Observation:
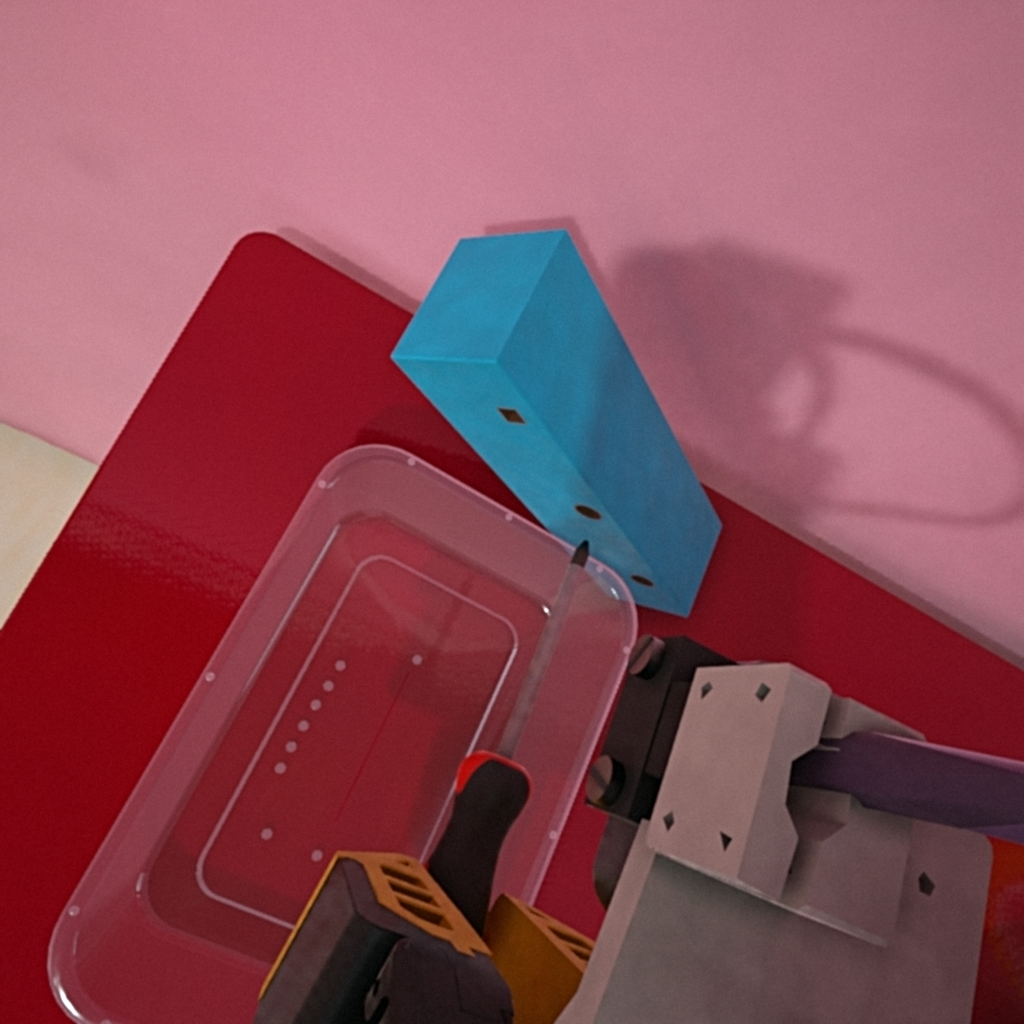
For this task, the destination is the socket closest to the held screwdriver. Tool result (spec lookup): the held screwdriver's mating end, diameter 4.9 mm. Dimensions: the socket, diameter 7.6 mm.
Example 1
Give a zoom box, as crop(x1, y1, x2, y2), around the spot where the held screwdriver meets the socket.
crop(500, 500, 640, 640)
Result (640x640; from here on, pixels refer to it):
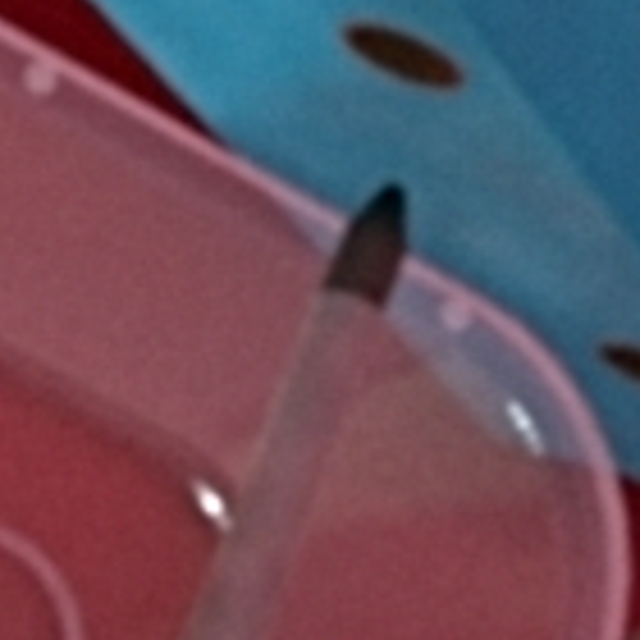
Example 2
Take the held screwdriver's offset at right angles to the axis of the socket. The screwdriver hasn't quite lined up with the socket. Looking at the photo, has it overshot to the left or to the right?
It has overshot to the right.
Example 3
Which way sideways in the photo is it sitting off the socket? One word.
right
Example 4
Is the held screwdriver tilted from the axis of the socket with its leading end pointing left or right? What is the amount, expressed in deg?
Left, 2°
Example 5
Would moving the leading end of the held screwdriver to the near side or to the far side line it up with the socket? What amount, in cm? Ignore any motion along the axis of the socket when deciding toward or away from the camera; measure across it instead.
Near side, 0.77 cm
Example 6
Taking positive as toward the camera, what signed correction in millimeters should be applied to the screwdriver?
+7.7 mm
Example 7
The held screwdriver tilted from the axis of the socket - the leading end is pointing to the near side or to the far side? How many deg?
Far side, 3°
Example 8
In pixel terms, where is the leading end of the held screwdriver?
(396, 185)
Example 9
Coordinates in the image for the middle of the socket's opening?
(402, 56)
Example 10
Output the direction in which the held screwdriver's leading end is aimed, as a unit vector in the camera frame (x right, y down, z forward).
[0.37, -0.85, 0.37]
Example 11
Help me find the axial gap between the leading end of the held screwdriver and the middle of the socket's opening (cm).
0.58 cm
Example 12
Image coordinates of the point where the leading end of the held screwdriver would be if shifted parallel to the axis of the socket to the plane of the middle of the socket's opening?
(429, 111)
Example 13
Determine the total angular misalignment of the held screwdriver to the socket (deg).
4°
